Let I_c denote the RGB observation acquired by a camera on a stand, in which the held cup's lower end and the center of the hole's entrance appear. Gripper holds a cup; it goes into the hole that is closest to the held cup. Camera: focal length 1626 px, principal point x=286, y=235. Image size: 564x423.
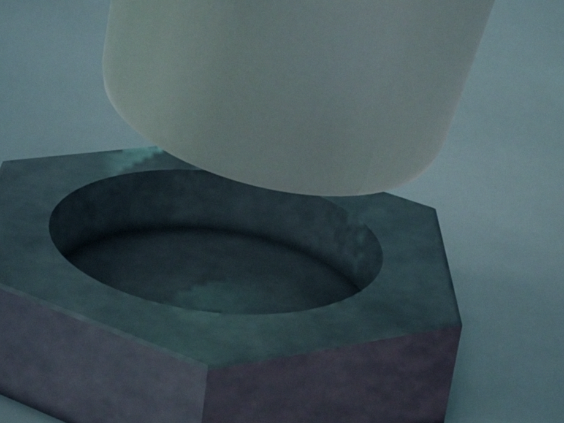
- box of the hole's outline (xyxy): [49, 169, 383, 314]
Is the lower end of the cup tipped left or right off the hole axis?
left
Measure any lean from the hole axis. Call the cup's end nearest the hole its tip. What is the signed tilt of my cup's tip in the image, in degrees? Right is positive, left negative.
-5.9°
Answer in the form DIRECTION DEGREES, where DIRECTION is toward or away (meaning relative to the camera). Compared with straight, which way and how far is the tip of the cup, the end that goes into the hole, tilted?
away 6.2
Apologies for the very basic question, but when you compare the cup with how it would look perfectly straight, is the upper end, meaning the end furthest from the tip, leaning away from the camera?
No
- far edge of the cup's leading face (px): x=280, y=41
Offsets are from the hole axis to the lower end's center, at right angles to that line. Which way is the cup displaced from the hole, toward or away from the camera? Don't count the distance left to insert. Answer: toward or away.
toward
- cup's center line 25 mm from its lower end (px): x=297, y=6
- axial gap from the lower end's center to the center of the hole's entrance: 38 mm
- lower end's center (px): x=271, y=109
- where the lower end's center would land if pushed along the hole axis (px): x=251, y=267
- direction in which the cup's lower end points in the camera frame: [-0.22, 0.84, 0.50]
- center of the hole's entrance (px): x=217, y=235
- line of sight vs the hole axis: 65.3°
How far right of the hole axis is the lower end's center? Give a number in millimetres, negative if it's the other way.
9
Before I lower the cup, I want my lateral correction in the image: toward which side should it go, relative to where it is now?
The left.
